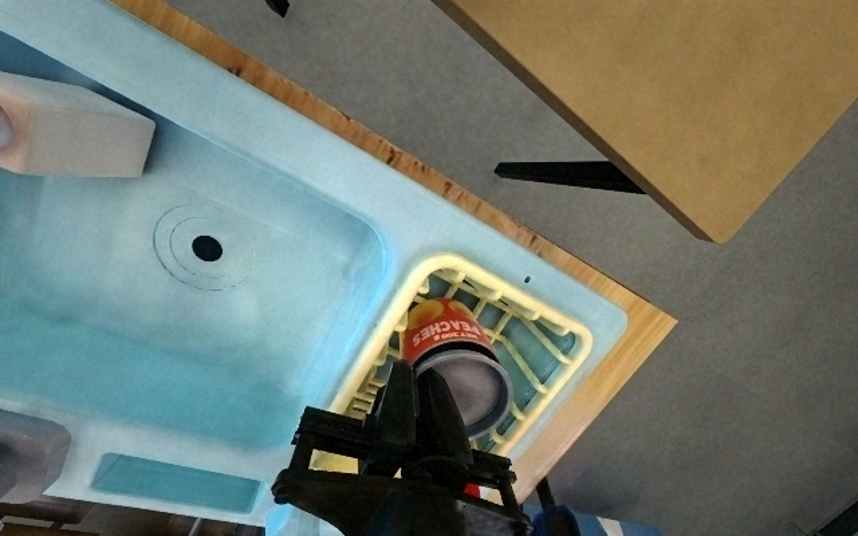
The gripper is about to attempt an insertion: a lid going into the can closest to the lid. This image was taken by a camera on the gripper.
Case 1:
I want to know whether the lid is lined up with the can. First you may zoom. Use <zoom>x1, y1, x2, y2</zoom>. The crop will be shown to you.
<zoom>350, 300, 510, 460</zoom>
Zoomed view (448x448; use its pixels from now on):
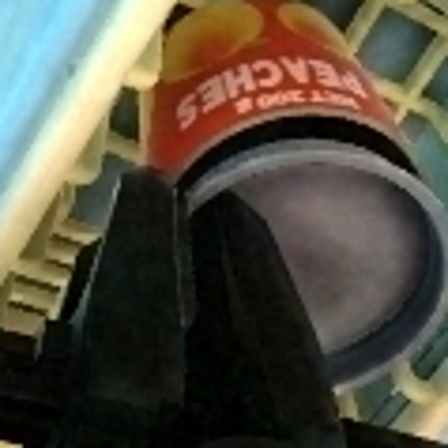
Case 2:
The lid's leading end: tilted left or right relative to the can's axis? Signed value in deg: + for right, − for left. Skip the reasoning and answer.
4
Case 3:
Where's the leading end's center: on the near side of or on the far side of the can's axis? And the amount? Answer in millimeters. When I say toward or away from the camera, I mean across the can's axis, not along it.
far side, 3 mm
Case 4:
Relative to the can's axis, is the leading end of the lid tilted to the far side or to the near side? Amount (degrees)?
far side, 1 deg
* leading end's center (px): (296, 254)
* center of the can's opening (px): (293, 232)
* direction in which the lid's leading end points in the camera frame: [-0.08, -0.34, 0.94]
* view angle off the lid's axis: 44 deg
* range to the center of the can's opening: 18.7 cm
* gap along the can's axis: 3 mm
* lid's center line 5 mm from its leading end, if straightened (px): (301, 272)
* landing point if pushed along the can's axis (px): (292, 243)
